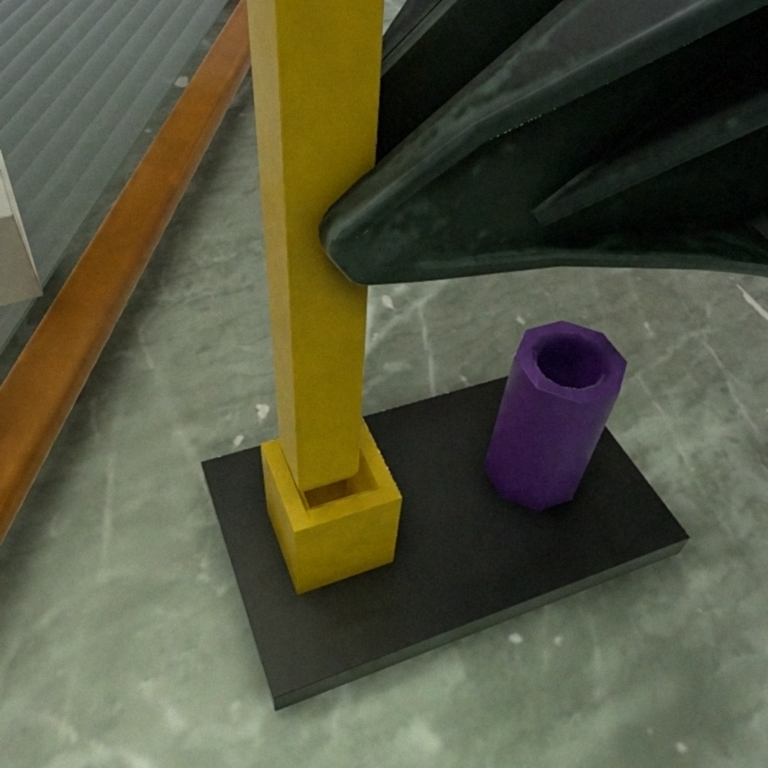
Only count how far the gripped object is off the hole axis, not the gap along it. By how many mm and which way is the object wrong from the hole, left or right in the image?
2.6 mm left
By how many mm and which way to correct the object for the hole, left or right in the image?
2.6 mm right
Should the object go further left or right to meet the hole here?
right
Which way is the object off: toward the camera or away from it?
Toward the camera, 1.5 mm.
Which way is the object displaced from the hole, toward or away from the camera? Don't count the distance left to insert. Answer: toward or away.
toward
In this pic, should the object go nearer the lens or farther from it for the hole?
Farther
